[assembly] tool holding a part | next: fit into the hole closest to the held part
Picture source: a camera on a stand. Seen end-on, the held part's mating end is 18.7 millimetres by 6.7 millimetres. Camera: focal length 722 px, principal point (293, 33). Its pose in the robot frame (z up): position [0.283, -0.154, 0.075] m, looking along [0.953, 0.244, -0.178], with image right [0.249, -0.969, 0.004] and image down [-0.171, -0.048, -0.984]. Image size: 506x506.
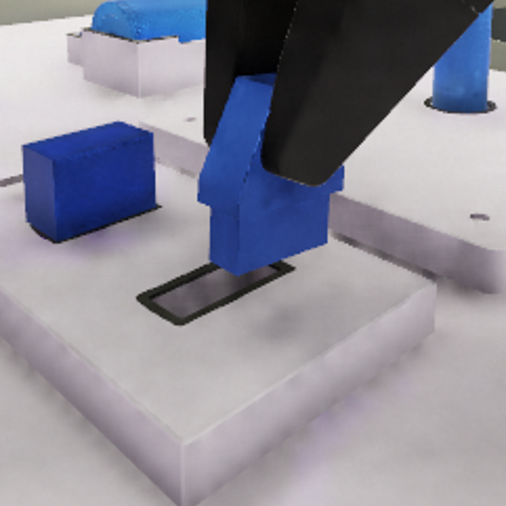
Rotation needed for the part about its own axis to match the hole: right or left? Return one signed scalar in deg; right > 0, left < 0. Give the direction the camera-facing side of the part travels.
1

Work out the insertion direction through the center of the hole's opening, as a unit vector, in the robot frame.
[0.00, 0.00, -1.00]

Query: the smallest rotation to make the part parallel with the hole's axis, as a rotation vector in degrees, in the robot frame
[-2, -4, 0]

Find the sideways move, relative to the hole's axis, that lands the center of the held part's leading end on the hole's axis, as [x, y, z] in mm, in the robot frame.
[2.3, 9.3, 0.0]

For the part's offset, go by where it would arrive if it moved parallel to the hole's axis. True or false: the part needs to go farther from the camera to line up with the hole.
True

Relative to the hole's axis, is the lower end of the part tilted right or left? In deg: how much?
3 degrees left

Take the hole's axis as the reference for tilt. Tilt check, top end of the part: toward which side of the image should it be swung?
Left

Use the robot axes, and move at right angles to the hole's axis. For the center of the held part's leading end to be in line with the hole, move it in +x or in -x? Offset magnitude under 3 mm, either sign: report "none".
none

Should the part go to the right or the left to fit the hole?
It should go to the left.

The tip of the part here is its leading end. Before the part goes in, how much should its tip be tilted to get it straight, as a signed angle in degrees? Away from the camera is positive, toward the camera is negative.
+4°

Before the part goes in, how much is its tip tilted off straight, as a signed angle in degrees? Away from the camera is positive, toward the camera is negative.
-4°

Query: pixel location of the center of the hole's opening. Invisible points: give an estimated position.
(217, 282)

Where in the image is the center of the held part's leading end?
(269, 251)

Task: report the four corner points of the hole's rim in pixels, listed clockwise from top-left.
(146, 297), (248, 251), (283, 268), (180, 319)

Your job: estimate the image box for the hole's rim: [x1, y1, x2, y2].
[146, 251, 283, 319]

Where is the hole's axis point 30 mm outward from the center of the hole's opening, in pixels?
(214, 99)

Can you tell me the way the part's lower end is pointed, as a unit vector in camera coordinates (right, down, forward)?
[-0.05, 0.99, 0.11]

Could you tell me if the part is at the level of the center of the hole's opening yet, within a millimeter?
no

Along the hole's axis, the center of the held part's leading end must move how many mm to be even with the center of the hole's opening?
7.6 mm

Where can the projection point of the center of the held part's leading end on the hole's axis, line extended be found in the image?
(216, 237)
